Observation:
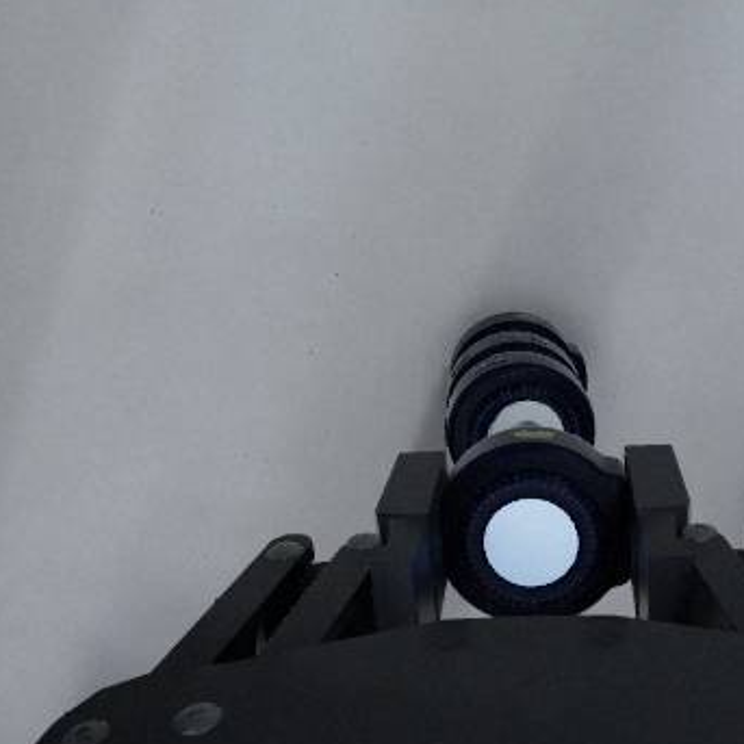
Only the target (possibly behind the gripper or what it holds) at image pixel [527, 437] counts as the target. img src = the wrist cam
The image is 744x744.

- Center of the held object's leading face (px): [539, 513]
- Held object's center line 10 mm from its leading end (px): [537, 537]
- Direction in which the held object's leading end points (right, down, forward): [0.01, -0.27, 0.96]
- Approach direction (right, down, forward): [-0.09, -0.33, 0.94]
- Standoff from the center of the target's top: 35.3 mm
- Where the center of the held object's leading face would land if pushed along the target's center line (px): [523, 437]
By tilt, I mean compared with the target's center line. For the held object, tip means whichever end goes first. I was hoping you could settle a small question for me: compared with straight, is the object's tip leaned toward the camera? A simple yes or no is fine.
No
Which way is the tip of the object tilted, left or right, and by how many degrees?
Right, 5 degrees
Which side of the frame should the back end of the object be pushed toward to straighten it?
Right
